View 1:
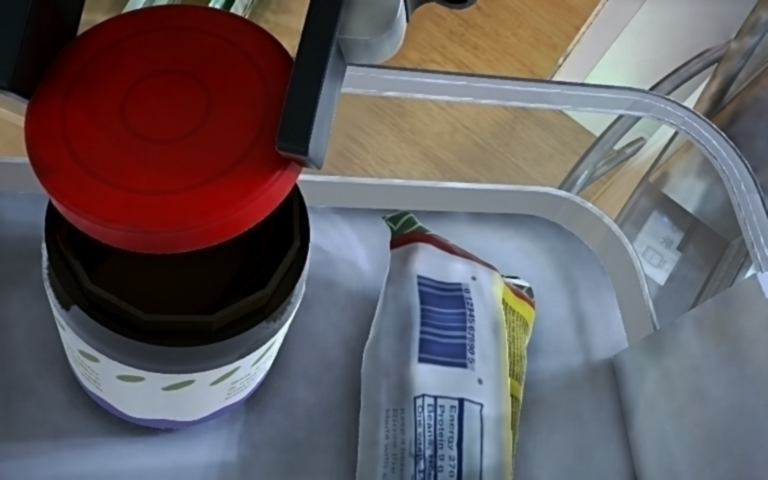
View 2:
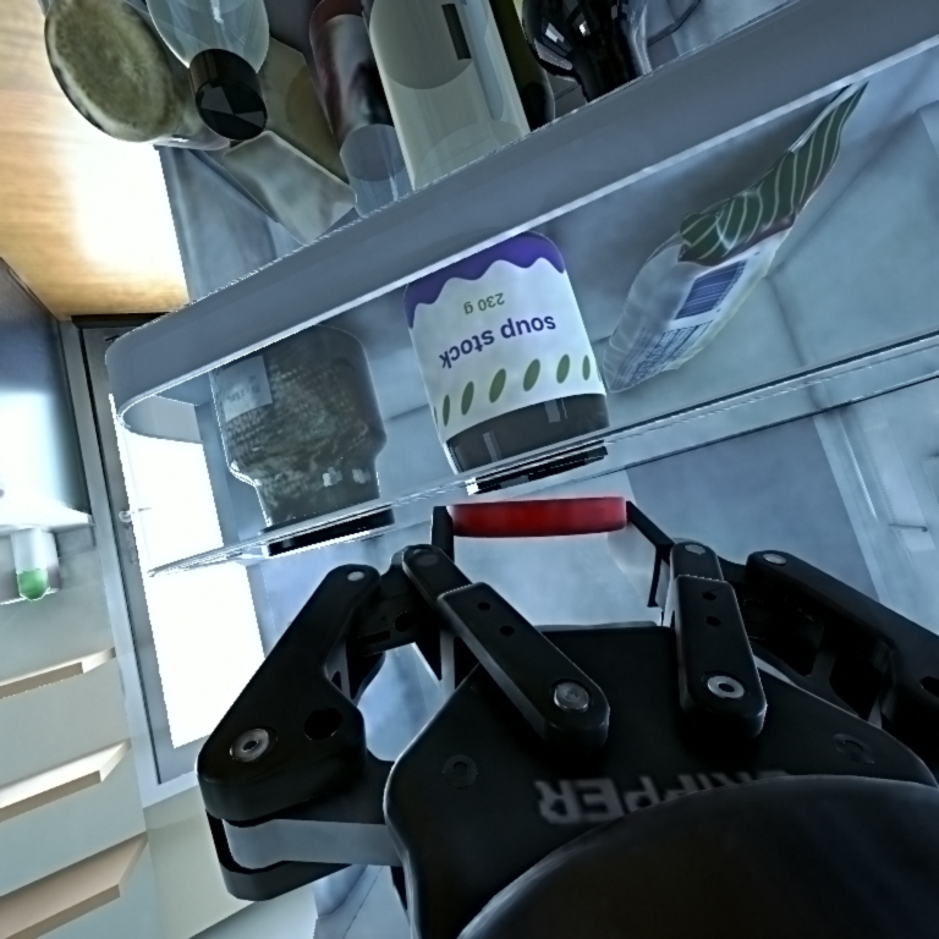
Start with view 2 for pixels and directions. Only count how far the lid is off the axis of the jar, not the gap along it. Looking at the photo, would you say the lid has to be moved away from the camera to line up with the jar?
Yes
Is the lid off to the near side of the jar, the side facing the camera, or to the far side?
near
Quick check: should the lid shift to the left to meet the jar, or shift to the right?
It should shift to the right.
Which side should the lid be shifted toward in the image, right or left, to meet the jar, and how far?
Right, 4 mm
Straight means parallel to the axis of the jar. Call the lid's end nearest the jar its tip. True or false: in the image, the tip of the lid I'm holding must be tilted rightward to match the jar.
False
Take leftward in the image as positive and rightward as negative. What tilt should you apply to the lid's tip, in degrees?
12°
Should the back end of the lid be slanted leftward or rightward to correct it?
It should be slanted rightward.
